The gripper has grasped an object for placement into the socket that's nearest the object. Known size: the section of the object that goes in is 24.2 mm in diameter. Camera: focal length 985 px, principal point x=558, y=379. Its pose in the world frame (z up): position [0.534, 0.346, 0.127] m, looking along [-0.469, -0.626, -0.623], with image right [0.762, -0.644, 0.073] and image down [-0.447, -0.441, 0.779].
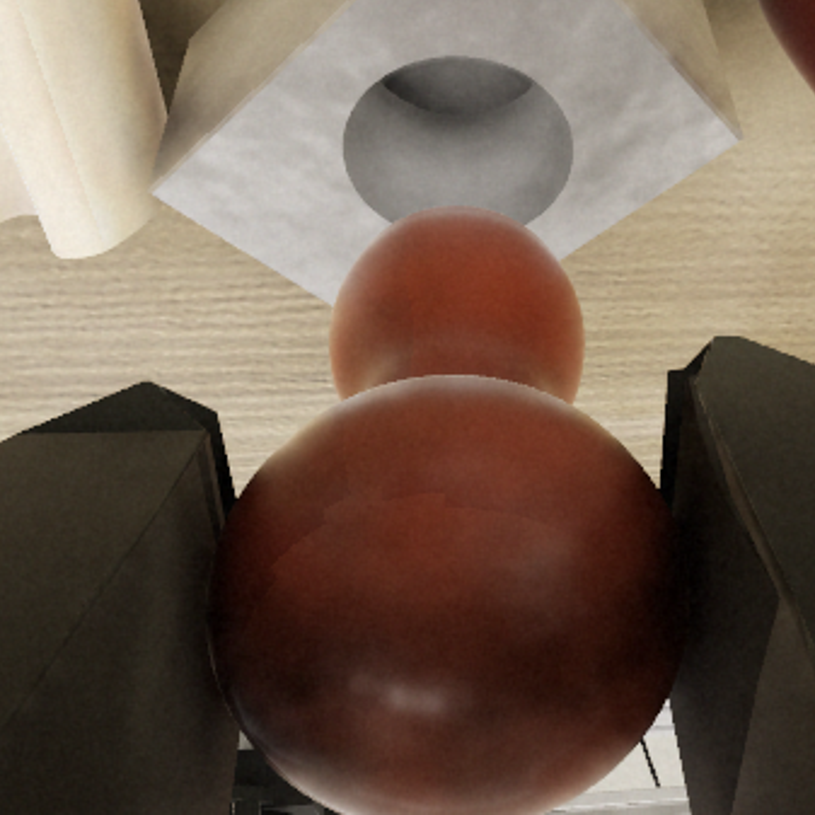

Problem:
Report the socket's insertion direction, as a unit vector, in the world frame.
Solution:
[0.00, 0.00, -1.00]
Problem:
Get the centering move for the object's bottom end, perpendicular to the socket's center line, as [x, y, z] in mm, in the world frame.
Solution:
[0.1, -0.3, 0.0]
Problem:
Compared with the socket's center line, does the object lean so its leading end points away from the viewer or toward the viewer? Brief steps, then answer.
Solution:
If it were straight, the object would be seen about 47° from end-on
It's seen about 21° from end-on
Its tail end leans 47 - 21 = 26° toward the viewer, so its leading end points away from the viewer
So: Away
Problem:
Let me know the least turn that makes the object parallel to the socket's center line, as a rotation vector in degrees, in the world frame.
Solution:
[19, -18, 0]
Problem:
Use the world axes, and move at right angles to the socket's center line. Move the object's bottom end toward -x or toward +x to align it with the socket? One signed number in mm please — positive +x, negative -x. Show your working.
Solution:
Move to the right ≈ 0.3 mm, along [0.72, -0.70, 0.00]
Move away from the viewer ≈ 0.1 mm, along [-0.70, -0.72, 0.00]
x: 0.3 × 0.72 + 0.1 × -0.7 = 0.1 mm
So: 0.1
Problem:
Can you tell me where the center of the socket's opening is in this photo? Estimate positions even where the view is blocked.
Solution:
x=459, y=157
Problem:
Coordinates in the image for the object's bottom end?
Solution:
x=459, y=314
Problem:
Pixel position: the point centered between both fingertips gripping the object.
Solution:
x=456, y=499
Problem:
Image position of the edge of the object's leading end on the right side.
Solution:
x=572, y=313
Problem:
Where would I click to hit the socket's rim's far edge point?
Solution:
x=460, y=241
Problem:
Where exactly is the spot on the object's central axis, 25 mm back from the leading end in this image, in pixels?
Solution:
x=457, y=429
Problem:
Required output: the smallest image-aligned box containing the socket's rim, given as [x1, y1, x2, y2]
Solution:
[343, 56, 573, 241]
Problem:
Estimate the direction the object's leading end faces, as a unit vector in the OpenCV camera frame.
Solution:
[-0.08, -0.43, 0.90]
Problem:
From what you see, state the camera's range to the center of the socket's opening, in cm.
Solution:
12.0 cm
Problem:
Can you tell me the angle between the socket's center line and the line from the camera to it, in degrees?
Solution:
38
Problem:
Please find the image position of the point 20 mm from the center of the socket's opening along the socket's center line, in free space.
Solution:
x=461, y=277
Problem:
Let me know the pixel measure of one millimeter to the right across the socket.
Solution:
8.5
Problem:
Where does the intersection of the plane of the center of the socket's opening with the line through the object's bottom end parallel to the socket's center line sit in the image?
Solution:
x=456, y=156
